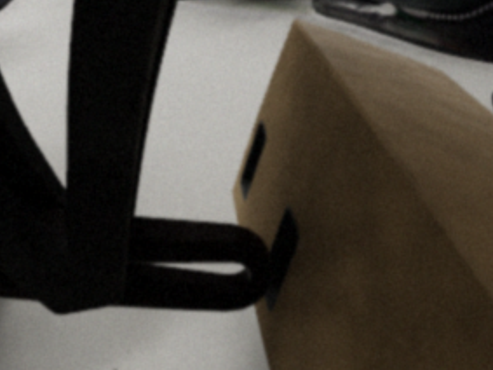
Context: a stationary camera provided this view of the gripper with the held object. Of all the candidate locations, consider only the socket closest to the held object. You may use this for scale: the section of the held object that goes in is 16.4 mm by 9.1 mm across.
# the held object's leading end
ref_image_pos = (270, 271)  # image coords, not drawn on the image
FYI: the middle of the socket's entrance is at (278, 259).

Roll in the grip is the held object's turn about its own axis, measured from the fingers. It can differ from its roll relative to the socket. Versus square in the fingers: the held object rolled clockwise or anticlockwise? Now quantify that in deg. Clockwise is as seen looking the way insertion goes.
clockwise, 1.5°
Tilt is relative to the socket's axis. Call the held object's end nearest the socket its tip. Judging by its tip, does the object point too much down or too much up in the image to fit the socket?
up
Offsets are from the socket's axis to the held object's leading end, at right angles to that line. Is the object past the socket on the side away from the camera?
No
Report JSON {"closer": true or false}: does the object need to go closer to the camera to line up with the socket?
{"closer": false}
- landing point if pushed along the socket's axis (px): (279, 272)
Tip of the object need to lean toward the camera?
No
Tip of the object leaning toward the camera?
Yes
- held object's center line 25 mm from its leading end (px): (142, 263)
